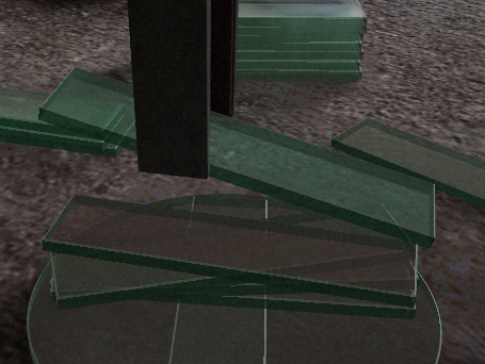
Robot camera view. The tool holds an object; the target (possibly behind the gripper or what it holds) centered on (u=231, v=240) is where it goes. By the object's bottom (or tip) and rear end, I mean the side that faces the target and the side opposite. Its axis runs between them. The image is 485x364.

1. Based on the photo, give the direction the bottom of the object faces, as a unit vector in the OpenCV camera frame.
[-0.22, 0.77, 0.60]
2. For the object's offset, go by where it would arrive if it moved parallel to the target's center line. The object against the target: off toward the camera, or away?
toward the camera
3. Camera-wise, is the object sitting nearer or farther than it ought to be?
nearer
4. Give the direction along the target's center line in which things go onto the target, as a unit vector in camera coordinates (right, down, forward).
[0.00, 0.83, 0.55]
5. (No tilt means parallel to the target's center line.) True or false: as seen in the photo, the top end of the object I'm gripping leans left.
False
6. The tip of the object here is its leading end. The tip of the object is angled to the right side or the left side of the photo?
It is angled to the left side.
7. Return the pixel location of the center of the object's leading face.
(240, 158)
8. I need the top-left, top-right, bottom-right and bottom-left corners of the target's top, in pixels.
(74, 194), (418, 240), (417, 295), (43, 240)
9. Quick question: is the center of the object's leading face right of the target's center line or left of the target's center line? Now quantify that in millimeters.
Right, 1.8 mm
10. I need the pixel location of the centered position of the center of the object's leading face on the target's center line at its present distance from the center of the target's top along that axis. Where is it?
(234, 155)
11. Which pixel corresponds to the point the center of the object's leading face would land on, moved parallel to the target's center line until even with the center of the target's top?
(236, 243)
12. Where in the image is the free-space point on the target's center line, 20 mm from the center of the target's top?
(233, 189)
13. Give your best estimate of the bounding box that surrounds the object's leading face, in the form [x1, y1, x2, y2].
[38, 77, 429, 249]
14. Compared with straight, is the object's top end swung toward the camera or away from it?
The top end is swung toward the camera.
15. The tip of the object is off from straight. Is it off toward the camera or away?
away
